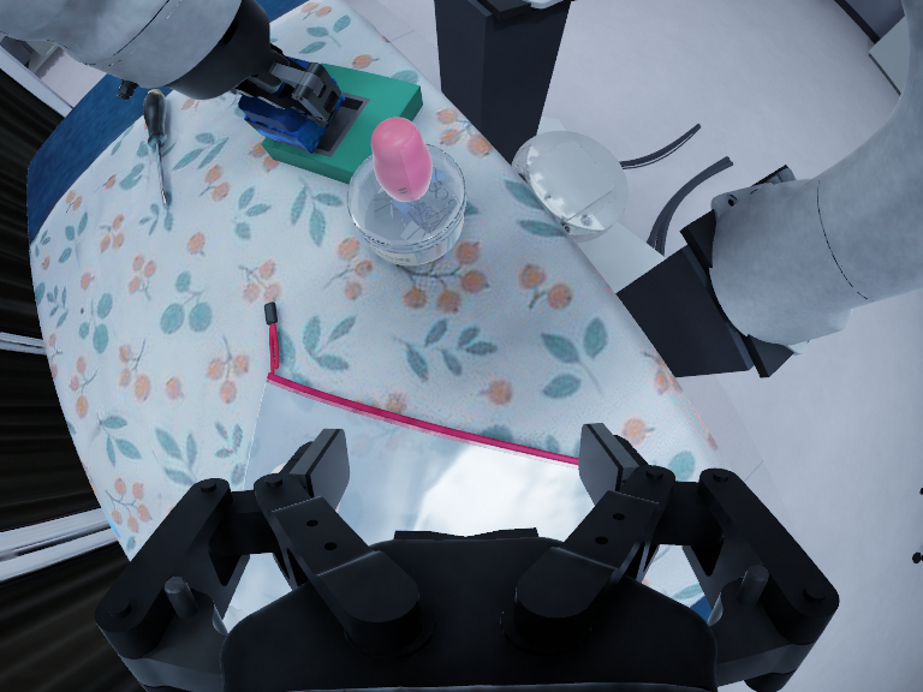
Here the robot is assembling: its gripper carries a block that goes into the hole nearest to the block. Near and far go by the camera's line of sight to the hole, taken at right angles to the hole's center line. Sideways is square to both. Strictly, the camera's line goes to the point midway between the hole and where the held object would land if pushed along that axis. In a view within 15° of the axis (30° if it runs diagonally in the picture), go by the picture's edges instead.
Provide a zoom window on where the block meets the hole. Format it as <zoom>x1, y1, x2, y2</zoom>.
<zoom>190, 30, 370, 210</zoom>
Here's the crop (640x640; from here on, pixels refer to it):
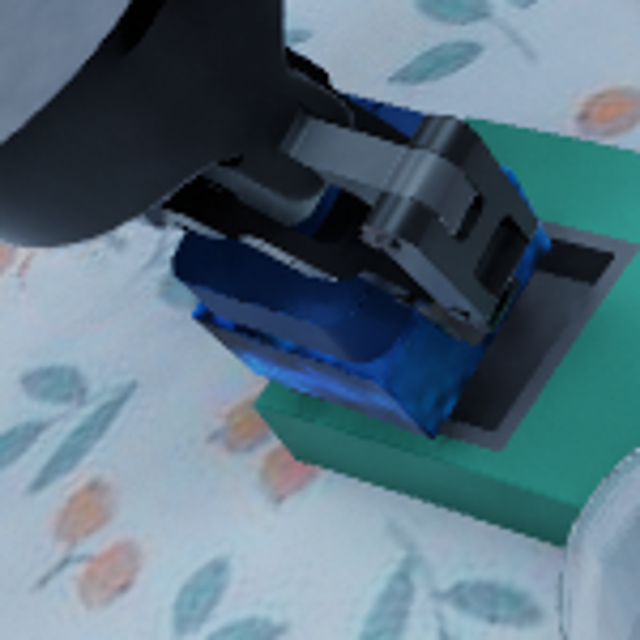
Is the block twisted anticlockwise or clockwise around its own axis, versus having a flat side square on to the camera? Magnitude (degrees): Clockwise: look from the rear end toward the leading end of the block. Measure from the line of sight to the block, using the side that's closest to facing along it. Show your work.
Across its leading end, its midline runs from (340, 405) to (458, 212)
Square to the camera, that would run from (307, 381) to (493, 234)
So it's rolled about 26° anticlockwise
Answer: 26° anticlockwise
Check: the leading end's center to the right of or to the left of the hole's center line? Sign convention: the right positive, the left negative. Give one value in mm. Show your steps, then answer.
Leading end at (399, 306), hole at (461, 313)
Gap along the axis ≈ 13.6 mm
Pushed straight in, it lands at (415, 334)
Its miss has a component of 50.6 px to the left
Scale that way ≈ 3.7 px/mm
Offset = 50.6 / 3.7 = 13.7 mm
Answer: -13.7
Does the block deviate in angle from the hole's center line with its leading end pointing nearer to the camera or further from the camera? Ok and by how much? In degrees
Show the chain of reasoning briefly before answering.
Leading end at (399, 306)
50 mm back along its center line: (328, 218)
If it were straight, that would be at (332, 188)
The difference has a component of 21.6 px nearer to the camera
At about 2.52 px/mm, that's 21.6 / 2.52 = 8.6 mm
Its rear end leans asin(8.6 / 50) = 10° that way, so its leading end points further from the camera
Answer: 10° further
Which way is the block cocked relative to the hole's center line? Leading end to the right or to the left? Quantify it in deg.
5° right
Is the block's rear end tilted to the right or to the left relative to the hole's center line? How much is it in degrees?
5° left
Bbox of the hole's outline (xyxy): [312, 210, 617, 432]
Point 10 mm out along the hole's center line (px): (450, 292)
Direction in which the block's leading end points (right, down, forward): [-0.01, -0.08, 1.00]
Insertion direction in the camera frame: [0.01, 0.11, 0.99]
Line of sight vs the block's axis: 35°
